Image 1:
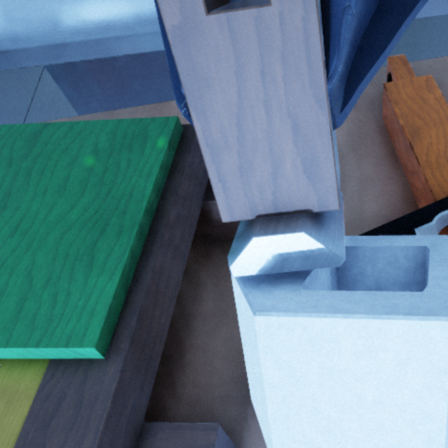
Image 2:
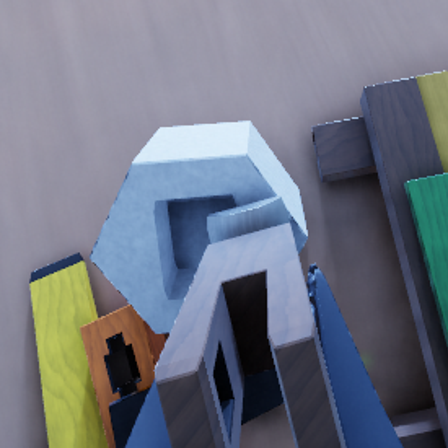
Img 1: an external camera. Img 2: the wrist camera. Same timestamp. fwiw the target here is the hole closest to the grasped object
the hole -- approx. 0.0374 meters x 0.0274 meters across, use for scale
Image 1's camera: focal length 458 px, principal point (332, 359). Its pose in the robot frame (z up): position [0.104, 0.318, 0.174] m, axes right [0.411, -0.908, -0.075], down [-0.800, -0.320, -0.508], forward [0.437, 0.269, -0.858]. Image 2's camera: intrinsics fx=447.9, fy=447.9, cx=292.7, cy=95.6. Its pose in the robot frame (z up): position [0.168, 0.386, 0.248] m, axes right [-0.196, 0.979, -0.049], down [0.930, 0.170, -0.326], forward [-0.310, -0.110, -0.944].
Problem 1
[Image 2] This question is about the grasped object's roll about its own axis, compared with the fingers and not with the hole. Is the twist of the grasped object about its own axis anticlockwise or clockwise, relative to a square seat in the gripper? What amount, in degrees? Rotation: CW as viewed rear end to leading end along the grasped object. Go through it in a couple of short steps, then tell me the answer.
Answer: Across its leading end, its midline runs from (219, 268) to (296, 247)
Square in the fingers, that would run from (218, 259) to (297, 255)
So it's rolled about 13° anticlockwise
=> Anticlockwise, 13°

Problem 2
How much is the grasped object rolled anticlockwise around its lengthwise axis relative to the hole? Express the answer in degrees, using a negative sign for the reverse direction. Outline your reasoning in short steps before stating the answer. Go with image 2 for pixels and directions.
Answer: Across its leading end, its midline runs from (219, 268) to (296, 247)
Matched to the hole, that would run from (218, 261) to (297, 253)
So it's rolled about 10° anticlockwise
=> 10

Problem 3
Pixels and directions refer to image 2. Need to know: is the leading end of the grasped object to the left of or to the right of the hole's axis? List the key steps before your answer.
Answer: Leading end at (258, 257), hole at (199, 248)
Gap along the axis ≈ 6.5 mm
Pushed straight in, it lands at (258, 247)
Its miss has a component of 57.9 px to the right
Scale that way ≈ 2.94 px/mm
Offset = 57.9 / 2.94 = 19.7 mm
=> Right

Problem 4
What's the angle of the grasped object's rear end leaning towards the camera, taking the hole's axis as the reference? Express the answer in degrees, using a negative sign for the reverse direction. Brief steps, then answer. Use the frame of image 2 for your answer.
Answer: Leading end at (258, 257)
50 mm back along its center line: (255, 330)
If it were straight, that would be at (256, 385)
The difference has a component of 48.7 px nearer to the camera
At about 3.95 px/mm, that's 48.7 / 3.95 = 12.3 mm
Its rear end leans asin(12.3 / 50) = 14° that way, so its leading end points further from the camera
=> 14

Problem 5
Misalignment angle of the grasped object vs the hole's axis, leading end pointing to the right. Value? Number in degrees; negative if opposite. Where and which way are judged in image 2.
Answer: 2

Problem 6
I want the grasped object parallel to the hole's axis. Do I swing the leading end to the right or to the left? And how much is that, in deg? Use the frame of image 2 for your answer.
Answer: Left, 2°
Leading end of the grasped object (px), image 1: (292, 237)
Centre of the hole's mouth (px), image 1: (371, 265)
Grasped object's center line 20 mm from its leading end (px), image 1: (276, 154)
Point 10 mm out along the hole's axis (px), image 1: (370, 223)
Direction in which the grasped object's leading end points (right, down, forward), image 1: [0.12, 0.74, 0.66]
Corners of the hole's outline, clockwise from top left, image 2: (152, 200), (235, 193), (244, 292), (165, 300)
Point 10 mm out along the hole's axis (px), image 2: (195, 265)
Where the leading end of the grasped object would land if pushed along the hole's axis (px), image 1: (295, 263)

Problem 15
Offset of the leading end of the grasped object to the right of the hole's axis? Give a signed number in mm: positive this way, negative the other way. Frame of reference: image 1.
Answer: -19.0

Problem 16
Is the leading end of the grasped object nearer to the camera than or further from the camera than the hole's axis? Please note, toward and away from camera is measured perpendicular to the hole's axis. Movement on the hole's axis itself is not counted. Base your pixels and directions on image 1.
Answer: Further

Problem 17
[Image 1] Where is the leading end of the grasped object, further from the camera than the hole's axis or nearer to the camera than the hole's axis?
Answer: Further
